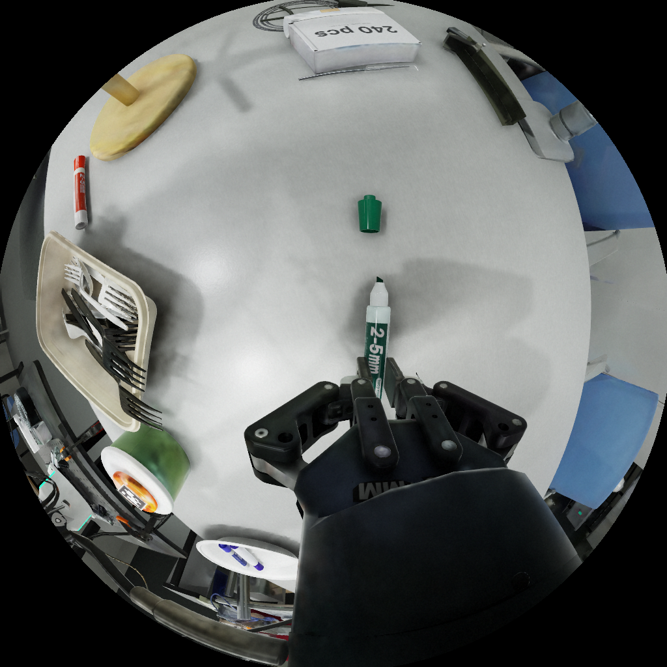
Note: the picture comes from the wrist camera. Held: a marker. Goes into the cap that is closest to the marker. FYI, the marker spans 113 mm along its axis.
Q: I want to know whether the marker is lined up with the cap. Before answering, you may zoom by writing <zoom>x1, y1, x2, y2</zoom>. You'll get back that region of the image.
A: <zoom>300, 180, 440, 320</zoom>
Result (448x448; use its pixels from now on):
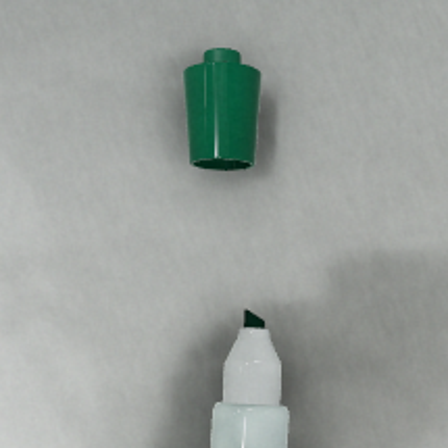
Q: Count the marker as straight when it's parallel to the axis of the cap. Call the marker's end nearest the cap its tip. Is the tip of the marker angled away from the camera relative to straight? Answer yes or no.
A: yes
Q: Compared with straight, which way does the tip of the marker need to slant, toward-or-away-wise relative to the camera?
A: Toward the camera
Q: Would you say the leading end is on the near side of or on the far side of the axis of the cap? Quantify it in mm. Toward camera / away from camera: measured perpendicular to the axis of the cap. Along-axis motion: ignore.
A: Unclear from this view: somewhere between 11 mm to the near side and 1 mm to the far side. I'd look again from closer, or from another side.
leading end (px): [250, 308]
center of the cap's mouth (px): [222, 164]
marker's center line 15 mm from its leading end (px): [248, 374]
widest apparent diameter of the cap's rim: 57 px
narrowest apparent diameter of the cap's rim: 11 px
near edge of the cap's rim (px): [221, 159]
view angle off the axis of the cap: 79°
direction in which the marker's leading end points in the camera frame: [0.04, -0.99, -0.13]
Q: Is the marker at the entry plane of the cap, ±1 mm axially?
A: no
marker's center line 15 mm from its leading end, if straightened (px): [248, 374]
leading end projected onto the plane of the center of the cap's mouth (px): [253, 161]
